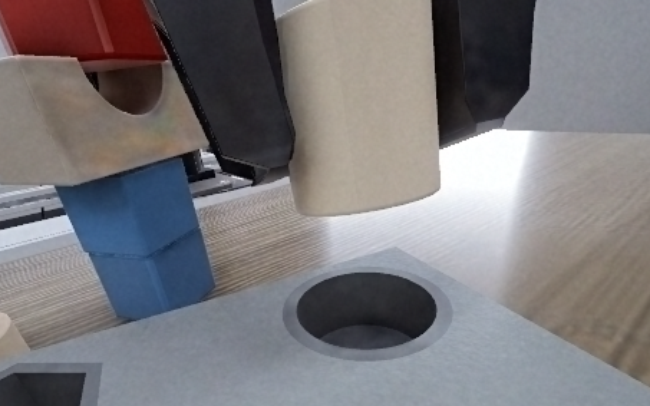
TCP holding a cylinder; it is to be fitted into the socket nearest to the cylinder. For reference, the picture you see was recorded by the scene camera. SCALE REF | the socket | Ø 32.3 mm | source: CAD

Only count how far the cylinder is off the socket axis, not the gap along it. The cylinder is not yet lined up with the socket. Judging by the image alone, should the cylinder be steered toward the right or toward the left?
Toward the left

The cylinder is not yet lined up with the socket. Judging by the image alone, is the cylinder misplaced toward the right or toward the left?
Toward the right

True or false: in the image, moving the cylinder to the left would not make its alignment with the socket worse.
True

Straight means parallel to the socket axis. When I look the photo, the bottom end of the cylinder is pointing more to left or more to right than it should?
right

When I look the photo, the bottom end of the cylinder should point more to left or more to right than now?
left

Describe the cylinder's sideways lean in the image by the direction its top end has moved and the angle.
Left, 7°

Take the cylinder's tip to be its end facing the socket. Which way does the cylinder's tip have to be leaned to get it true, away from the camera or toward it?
Away

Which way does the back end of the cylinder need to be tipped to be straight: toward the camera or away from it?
The back end needs to be tipped toward the camera.

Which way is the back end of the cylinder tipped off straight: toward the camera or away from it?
The back end is tipped away from the camera.
